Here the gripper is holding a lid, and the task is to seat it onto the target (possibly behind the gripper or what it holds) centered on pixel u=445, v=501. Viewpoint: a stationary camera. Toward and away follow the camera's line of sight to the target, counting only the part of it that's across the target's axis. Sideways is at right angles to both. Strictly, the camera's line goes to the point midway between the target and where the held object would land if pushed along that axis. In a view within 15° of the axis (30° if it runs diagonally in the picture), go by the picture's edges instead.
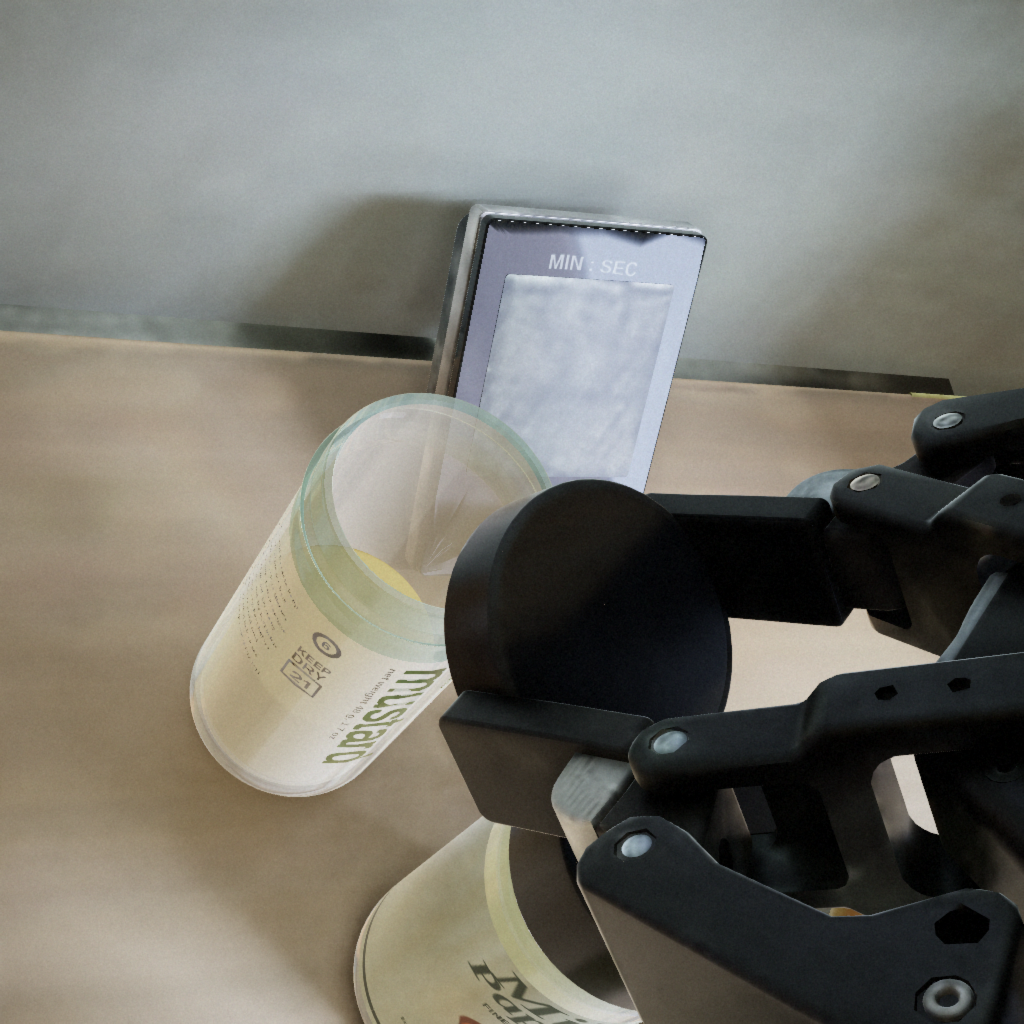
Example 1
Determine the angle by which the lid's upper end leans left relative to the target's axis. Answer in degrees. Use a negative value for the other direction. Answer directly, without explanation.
-16
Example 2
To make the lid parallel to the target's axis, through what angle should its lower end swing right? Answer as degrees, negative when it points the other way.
16
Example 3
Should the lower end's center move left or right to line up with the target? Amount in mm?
left, 32.4 mm
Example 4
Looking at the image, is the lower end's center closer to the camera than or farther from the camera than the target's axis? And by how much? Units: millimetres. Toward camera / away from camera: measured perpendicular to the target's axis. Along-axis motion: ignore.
closer, 13.7 mm
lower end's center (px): (571, 643)
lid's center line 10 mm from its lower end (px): (609, 632)
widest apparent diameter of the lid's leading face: 309 px
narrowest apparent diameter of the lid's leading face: 236 px
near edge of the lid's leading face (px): (484, 746)
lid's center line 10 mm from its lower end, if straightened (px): (597, 619)
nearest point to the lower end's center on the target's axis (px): (474, 464)
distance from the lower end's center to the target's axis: 35.2 mm
